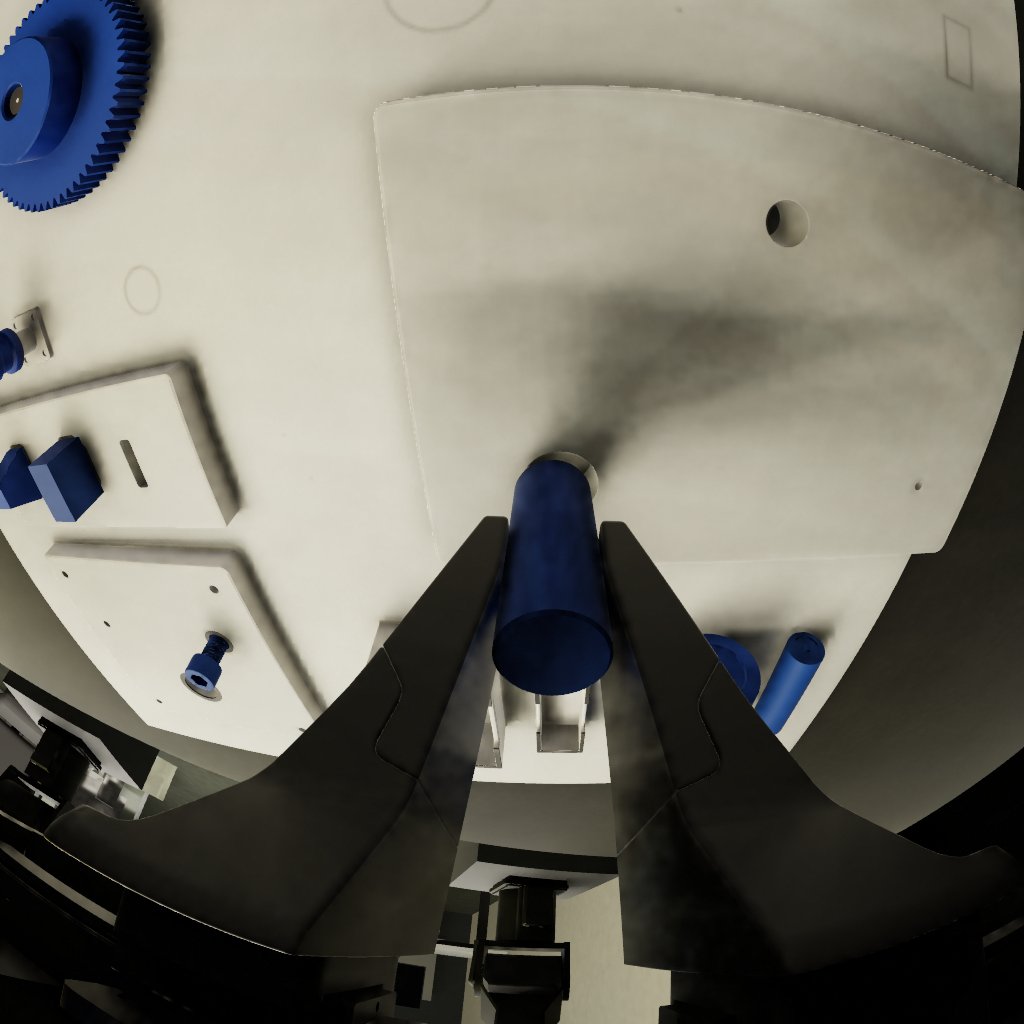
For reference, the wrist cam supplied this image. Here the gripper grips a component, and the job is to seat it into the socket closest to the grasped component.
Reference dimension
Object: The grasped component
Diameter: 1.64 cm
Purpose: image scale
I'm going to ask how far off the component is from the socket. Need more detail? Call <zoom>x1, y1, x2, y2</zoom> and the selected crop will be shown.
<zoom>350, 350, 820, 820</zoom>
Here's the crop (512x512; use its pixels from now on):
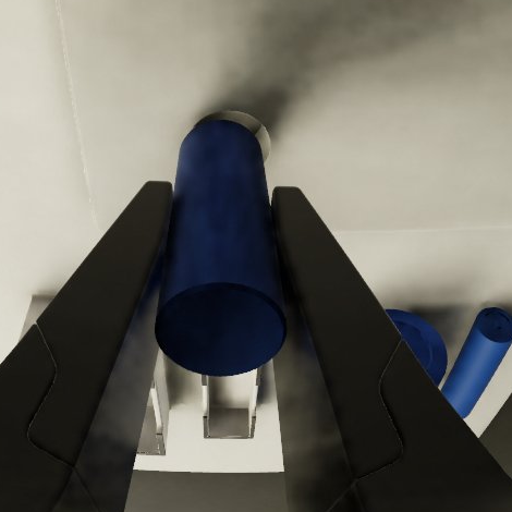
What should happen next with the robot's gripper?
Tilt the component's rear end 8° away from the viewer, pivoting on its leading end. Shift the component 1.7 mm to the right. Then guide it straight in.
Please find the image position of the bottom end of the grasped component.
(220, 157)
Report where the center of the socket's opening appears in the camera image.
(228, 147)
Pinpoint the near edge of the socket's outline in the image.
(228, 110)
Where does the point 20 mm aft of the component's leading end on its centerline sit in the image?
(220, 211)
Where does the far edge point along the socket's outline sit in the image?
(228, 180)
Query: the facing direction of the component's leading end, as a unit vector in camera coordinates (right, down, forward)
[0.07, -0.48, 0.88]
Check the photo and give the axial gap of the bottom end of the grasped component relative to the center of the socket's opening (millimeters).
4.2 mm
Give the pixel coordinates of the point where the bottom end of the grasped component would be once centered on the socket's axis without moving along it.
(228, 158)
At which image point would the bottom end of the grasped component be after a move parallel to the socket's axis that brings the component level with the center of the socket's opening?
(220, 145)
